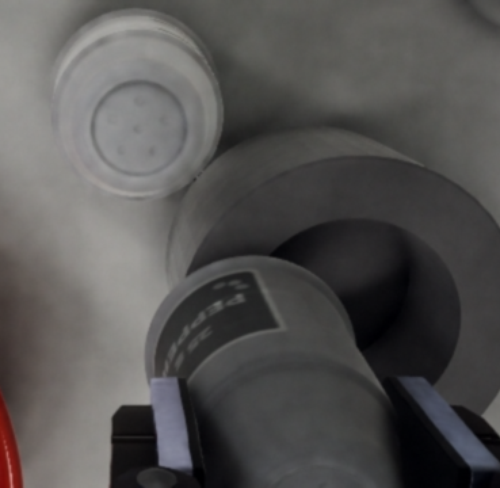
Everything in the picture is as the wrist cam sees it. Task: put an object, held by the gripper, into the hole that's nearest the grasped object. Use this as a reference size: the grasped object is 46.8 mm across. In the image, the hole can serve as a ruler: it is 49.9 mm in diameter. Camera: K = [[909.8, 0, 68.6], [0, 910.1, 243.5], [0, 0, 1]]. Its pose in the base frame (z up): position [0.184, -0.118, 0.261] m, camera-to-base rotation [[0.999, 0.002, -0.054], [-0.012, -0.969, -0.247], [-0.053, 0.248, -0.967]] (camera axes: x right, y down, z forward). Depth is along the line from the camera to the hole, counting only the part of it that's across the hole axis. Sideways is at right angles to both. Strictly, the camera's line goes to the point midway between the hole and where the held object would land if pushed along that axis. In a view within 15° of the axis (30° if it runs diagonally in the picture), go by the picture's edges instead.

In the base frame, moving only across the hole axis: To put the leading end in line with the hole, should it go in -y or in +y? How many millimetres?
+y, 5.4 mm
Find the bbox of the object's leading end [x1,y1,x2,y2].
[144, 254, 353, 450]
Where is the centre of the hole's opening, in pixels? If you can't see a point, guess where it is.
(348, 325)
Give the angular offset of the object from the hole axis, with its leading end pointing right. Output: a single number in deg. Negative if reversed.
-1
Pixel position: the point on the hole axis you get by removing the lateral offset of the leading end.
(354, 332)
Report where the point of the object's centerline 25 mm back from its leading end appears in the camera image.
(267, 399)
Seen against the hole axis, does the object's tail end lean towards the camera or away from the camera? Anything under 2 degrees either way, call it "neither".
neither
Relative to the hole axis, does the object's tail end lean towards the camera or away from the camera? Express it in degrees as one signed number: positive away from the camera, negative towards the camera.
-1
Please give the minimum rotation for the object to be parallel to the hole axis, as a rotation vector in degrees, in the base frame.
[1, -1, 0]
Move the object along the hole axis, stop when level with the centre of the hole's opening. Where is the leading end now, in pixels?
(245, 346)
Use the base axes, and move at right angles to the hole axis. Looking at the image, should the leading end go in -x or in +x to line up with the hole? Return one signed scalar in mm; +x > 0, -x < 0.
23.3
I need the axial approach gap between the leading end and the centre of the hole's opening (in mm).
5.2 mm
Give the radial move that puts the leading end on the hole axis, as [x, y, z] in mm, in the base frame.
[23.3, 5.4, 0.0]
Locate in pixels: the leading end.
(248, 355)
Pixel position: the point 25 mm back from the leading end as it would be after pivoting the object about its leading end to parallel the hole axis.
(265, 401)
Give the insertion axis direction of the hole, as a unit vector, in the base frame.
[0.00, 0.00, -1.00]
